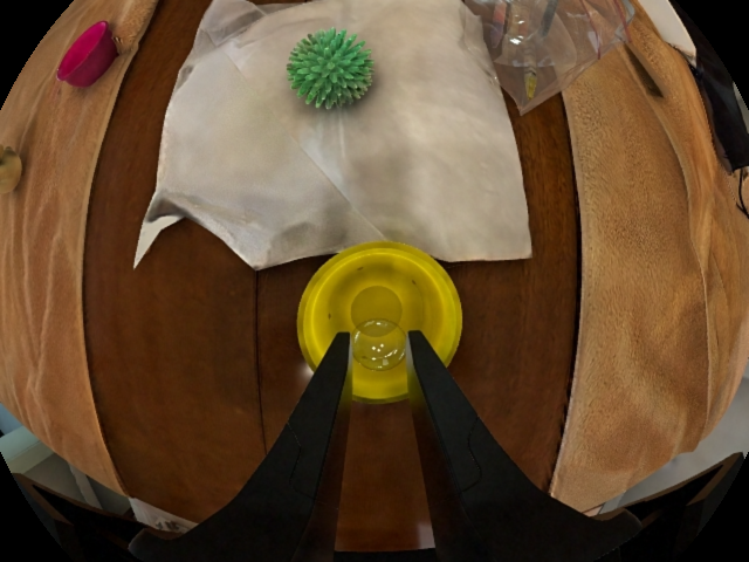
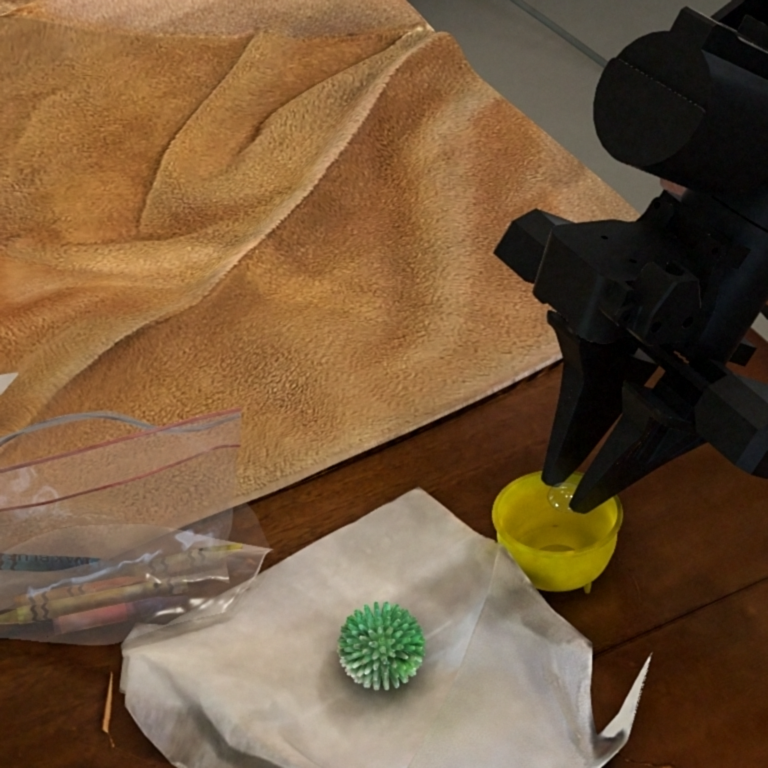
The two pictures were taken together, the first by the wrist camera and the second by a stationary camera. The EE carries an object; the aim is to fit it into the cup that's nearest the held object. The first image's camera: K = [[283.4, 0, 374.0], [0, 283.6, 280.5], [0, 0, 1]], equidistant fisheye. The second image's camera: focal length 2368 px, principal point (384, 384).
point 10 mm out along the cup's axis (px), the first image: (383, 333)
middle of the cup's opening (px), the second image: (557, 511)
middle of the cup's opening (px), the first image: (381, 327)
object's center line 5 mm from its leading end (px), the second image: (567, 494)
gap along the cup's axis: 3.7 mm
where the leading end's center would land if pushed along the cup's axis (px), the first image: (377, 339)
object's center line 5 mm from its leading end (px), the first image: (379, 348)
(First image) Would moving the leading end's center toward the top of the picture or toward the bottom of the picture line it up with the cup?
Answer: up
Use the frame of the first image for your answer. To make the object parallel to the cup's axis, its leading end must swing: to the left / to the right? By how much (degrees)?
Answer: right, 1°
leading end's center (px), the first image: (378, 341)
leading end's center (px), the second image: (566, 503)
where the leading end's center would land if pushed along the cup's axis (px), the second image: (566, 509)
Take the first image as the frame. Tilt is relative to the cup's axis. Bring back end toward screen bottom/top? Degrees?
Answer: Toward screen top, 10°
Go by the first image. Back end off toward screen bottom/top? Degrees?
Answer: Toward screen bottom, 10°
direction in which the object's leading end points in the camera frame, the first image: [-0.07, -0.21, 0.98]
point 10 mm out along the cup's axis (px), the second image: (557, 494)
